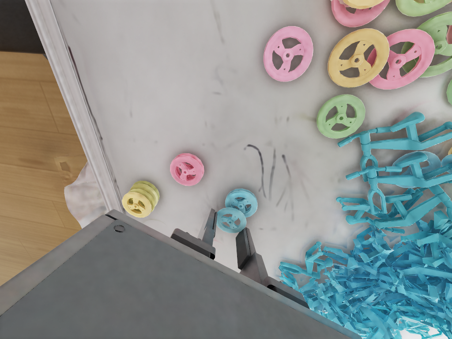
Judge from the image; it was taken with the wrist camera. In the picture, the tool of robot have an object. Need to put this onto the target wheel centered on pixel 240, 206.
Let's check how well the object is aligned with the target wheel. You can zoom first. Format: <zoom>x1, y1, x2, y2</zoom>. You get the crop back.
<zoom>200, 180, 300, 280</zoom>
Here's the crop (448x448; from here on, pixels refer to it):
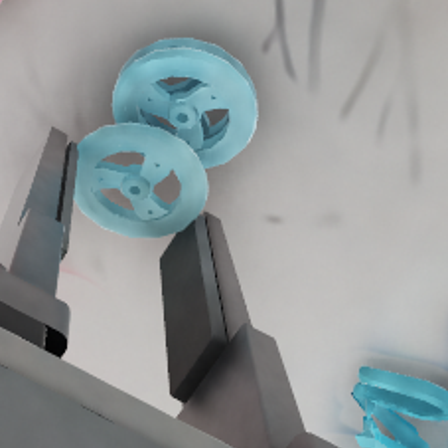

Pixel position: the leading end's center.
[138, 174]

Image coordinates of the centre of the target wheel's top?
[182, 118]

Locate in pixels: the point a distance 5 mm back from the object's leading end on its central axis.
[134, 190]

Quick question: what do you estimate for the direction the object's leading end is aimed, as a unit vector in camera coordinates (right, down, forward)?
[0.17, -0.47, 0.87]

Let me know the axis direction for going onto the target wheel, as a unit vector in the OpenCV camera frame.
[0.18, -0.46, 0.87]

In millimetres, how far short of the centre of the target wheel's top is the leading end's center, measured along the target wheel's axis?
1.4 mm

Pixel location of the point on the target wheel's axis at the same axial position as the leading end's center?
[181, 122]

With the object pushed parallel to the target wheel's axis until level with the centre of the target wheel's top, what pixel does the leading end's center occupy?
[139, 169]

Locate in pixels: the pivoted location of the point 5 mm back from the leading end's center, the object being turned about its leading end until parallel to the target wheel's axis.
[134, 190]

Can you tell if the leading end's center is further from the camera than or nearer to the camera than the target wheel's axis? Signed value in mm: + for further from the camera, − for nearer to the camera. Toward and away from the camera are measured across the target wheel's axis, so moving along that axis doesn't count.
16.5

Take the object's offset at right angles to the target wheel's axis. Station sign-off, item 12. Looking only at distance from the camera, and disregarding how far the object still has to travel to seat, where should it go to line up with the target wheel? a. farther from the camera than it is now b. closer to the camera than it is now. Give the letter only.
b

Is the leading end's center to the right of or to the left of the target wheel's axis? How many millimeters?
6.9 mm left

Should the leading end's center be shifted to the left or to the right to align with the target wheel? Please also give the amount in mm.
6.9 mm right
